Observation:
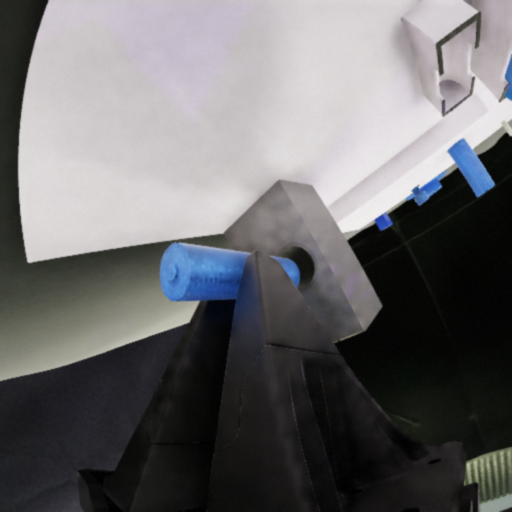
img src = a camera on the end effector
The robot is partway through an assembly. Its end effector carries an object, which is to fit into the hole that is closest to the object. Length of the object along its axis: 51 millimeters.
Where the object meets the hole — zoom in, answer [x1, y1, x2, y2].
[160, 190, 350, 380]
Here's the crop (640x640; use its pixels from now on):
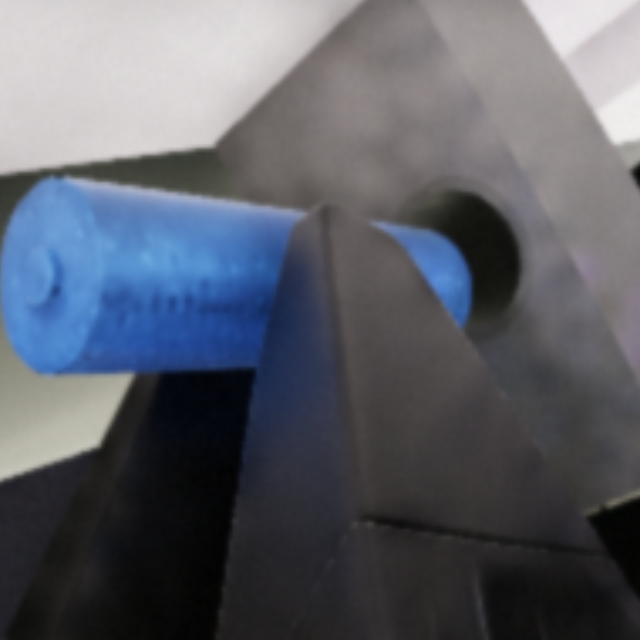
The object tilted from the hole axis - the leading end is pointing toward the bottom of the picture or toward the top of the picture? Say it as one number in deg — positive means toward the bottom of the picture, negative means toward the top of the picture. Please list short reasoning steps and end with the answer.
Leading end at [420, 293]
50 mm back along its center line: [42, 276]
If it were straight, that would be at [47, 429]
The difference has a component of 144.6 px toward the top of the picture
At about 13.51 px/mm, that's 144.6 / 13.51 = 10.7 mm
Its back end leans asin(10.7 / 50) = 12° that way, so its leading end points toward the bottom of the picture
Answer: 12
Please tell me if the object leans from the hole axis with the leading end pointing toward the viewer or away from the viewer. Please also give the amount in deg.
5 degrees away
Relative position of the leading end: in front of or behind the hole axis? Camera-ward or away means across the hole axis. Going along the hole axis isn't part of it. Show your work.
Leading end at [420, 293], hole at [457, 260]
Gap along the axis ≈ 3.4 mm
Pushed straight in, it lands at [435, 287]
Its miss has a component of 29.3 px away from the viewer
Scale that way ≈ 7.07 px/mm
Offset = 29.3 / 7.07 = 4.1 mm
Answer: Behind
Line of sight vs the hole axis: 33 degrees
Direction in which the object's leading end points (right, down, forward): [0.63, 0.09, 0.77]
